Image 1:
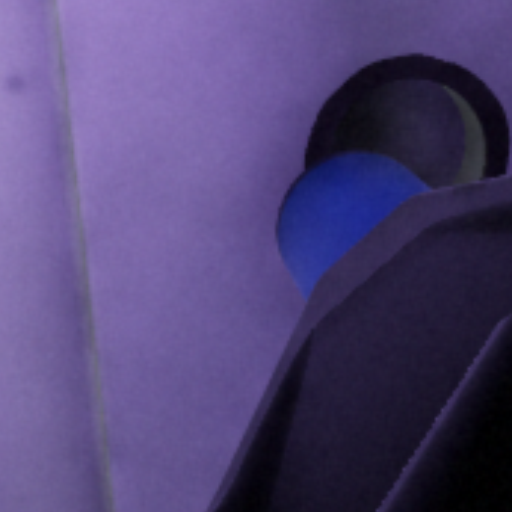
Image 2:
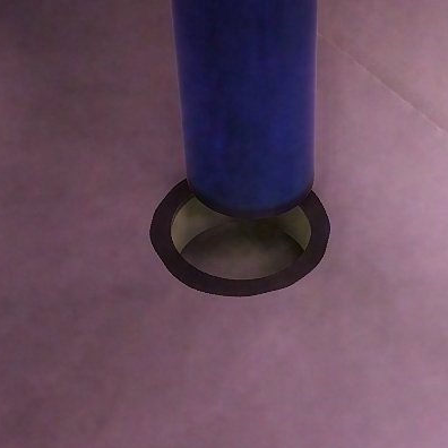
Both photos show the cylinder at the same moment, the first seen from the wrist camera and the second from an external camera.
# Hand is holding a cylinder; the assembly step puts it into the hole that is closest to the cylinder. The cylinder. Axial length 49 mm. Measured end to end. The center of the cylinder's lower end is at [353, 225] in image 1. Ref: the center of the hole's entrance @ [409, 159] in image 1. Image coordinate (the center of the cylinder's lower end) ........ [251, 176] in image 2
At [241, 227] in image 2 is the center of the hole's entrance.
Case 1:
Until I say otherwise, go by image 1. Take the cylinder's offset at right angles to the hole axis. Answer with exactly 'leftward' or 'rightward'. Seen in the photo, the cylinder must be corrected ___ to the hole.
rightward
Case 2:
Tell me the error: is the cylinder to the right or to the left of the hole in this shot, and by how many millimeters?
To the left, 6 millimeters
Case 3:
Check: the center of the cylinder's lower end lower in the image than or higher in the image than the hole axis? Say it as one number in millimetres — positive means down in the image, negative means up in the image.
6
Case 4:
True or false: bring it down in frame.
False
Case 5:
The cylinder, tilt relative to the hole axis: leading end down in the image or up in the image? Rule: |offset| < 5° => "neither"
neither
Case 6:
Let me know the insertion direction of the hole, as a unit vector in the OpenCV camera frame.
[-0.32, -0.15, 0.94]
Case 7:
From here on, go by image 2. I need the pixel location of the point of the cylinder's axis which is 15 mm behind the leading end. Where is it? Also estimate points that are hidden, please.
[247, 86]
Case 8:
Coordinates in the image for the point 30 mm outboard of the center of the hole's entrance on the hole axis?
[233, 33]
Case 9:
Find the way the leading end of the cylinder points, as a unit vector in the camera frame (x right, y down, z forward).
[-0.14, 0.60, 0.79]
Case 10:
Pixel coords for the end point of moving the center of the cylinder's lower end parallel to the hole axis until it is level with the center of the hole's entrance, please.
[251, 177]
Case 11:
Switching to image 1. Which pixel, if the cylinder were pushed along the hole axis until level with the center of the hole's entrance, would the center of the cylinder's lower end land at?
[352, 224]
